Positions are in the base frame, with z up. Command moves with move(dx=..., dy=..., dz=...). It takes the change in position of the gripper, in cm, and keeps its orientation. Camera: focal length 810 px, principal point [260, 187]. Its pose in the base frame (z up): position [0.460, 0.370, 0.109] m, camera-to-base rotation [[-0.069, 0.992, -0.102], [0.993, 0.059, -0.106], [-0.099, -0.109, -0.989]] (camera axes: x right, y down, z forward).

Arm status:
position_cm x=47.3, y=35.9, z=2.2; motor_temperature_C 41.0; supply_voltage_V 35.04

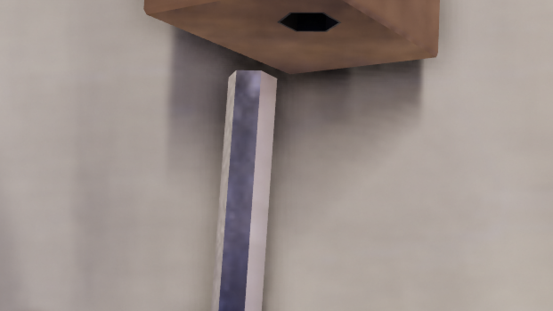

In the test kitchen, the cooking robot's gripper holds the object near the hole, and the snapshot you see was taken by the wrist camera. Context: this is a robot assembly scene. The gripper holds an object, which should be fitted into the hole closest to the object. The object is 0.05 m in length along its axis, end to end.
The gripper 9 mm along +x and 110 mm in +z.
move(dx=0.9, dy=0.0, dz=11.0)

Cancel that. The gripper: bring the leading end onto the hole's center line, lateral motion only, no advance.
move(dx=0.0, dy=0.6, dz=0.3)
